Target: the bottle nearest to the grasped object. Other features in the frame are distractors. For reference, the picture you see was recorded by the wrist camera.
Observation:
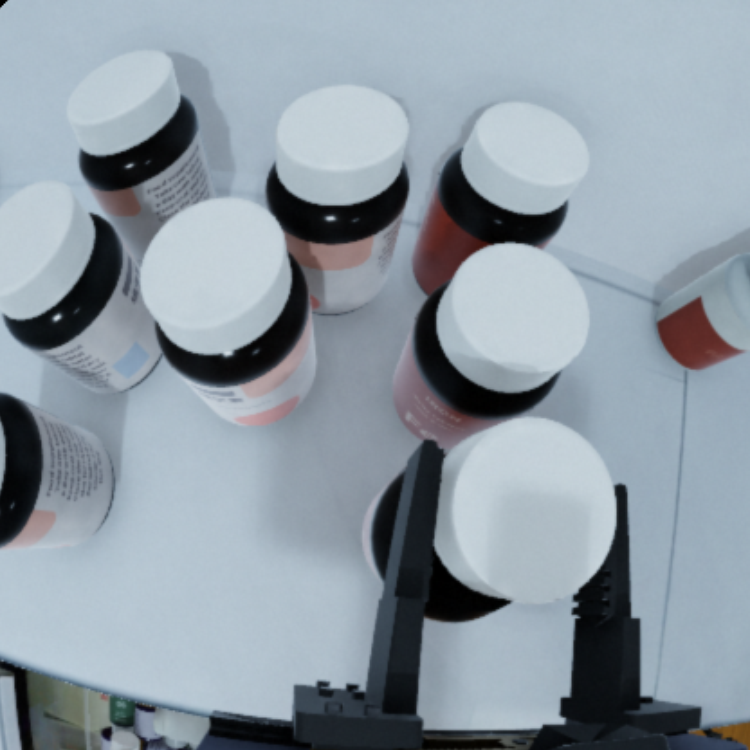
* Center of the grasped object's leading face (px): [510, 512]
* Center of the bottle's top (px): [480, 539]
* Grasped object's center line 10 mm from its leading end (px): [525, 511]
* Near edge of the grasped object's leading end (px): [426, 514]
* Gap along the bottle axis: 4 mm
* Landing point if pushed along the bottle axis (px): [505, 512]
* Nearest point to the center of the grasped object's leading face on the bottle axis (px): [484, 539]

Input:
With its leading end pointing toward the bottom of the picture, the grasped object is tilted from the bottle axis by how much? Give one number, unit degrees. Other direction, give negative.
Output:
0

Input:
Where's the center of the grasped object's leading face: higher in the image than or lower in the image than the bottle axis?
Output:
Higher

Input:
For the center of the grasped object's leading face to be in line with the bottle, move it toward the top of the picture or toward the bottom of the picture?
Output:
Down

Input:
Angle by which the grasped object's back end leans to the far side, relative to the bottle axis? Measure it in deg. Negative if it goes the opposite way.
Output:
5

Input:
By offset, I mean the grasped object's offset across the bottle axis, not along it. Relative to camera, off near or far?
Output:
Far

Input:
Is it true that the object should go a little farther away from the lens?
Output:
No
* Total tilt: 5 degrees
